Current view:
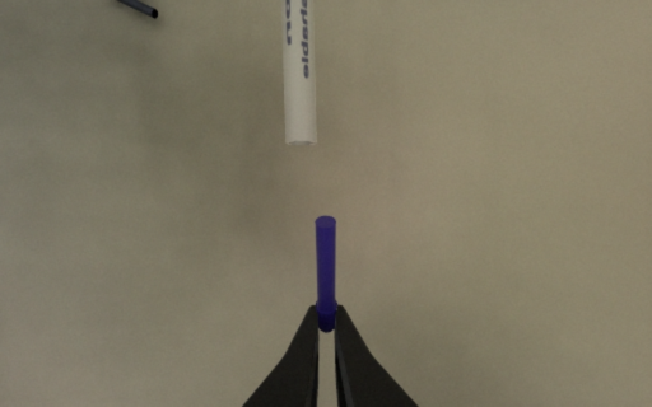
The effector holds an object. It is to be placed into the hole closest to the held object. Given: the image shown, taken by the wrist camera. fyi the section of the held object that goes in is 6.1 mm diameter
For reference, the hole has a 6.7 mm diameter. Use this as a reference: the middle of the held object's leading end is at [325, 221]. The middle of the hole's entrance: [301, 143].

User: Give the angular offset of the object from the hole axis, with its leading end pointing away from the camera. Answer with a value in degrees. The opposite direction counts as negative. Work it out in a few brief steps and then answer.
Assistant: If it were straight, the object would be seen about 98° from end-on
It's seen about 126° from end-on
Its back end leans 126 - 98 = 28° away from the camera, so its leading end points towards the camera
Final answer: -28
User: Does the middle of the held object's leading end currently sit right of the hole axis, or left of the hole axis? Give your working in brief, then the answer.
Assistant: Leading end at [325, 221], hole at [301, 143]
Gap along the axis ≈ 21.6 mm
Pushed straight in, it lands at [323, 144]
Its miss has a component of 22.5 px right
Scale that way ≈ 3.69 px/mm
Offset = 22.5 / 3.69 = 6.1 mm
Final answer: Right
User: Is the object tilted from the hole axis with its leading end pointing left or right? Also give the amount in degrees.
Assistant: 1° left
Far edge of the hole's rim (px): [301, 145]
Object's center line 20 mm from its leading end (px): [326, 271]
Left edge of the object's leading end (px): [314, 222]
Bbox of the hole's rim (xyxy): [288, 141, 314, 145]
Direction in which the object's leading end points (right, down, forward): [-0.01, -0.85, -0.53]
